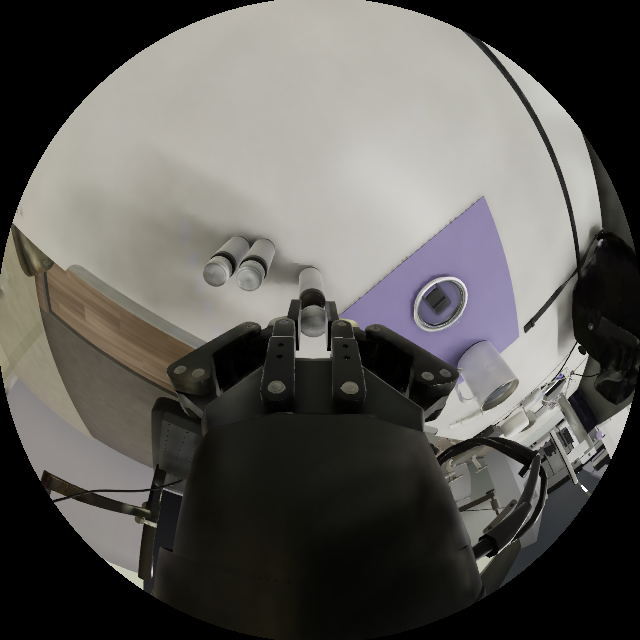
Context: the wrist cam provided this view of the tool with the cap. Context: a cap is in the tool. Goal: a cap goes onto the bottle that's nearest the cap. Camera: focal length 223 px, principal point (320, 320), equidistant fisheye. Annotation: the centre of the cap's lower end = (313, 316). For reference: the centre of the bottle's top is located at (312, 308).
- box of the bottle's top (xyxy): [303, 300, 322, 316]

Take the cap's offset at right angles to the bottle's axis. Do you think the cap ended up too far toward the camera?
Yes

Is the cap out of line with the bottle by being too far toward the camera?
Yes
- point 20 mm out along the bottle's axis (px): (313, 322)
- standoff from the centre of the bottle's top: 14.3 mm
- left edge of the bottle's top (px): (303, 309)
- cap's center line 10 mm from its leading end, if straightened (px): (314, 324)
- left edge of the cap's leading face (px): (299, 317)
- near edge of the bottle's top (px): (311, 300)
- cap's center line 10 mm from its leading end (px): (313, 324)
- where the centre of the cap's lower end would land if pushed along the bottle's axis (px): (312, 306)
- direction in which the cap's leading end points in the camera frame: [-0.01, -0.61, 0.79]
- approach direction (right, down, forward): [-0.07, -0.58, 0.81]
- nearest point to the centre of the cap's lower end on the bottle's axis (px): (313, 318)
